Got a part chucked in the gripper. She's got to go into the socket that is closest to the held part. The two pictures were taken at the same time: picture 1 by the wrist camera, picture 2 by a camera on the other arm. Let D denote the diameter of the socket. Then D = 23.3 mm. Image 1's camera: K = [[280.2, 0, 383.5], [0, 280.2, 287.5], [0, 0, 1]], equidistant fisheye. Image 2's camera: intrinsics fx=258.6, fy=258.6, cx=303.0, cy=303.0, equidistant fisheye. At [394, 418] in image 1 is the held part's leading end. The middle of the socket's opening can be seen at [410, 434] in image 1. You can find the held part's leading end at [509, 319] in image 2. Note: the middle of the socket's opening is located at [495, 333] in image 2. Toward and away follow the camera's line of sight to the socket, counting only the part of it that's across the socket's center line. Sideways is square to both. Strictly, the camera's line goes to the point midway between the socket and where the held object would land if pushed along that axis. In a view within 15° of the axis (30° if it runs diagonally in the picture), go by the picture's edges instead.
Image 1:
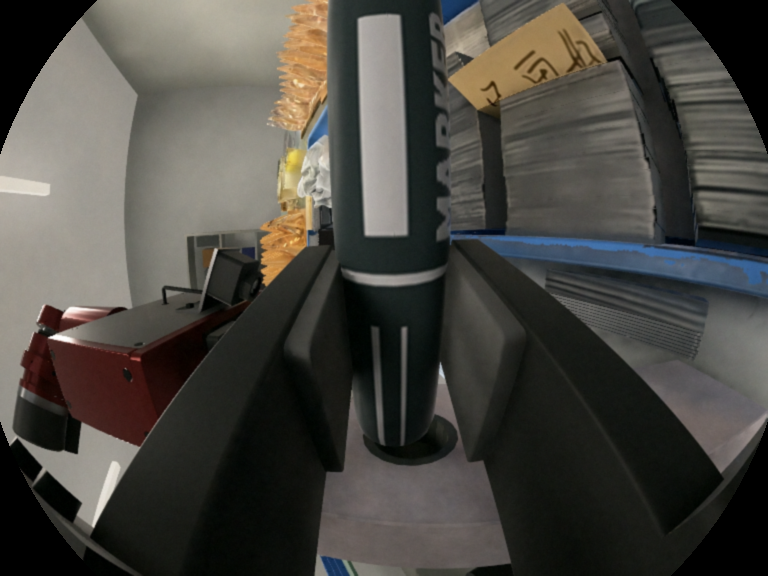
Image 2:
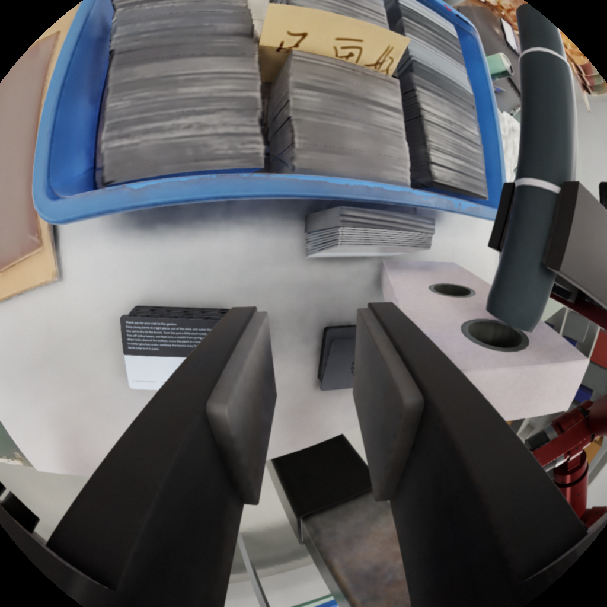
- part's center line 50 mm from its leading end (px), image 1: [392, 247]
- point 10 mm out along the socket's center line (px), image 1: [411, 408]
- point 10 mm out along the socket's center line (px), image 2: [500, 308]
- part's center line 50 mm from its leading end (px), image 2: [545, 186]
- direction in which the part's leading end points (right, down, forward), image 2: [-0.19, 0.92, 0.35]
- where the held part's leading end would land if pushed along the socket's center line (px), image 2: [505, 338]
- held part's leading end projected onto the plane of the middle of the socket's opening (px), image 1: [395, 438]
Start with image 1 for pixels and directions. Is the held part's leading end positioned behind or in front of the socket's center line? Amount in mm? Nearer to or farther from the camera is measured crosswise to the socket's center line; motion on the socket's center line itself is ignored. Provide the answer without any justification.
in front, 2.1 mm
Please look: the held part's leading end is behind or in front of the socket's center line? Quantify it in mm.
in front, 2.1 mm
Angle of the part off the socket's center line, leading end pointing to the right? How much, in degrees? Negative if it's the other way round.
0
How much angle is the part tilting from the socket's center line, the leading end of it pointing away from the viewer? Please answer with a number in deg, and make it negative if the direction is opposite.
15
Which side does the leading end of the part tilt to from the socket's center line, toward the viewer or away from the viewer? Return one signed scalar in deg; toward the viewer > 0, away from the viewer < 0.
-15
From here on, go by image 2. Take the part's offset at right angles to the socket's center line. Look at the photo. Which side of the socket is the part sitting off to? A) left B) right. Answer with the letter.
B
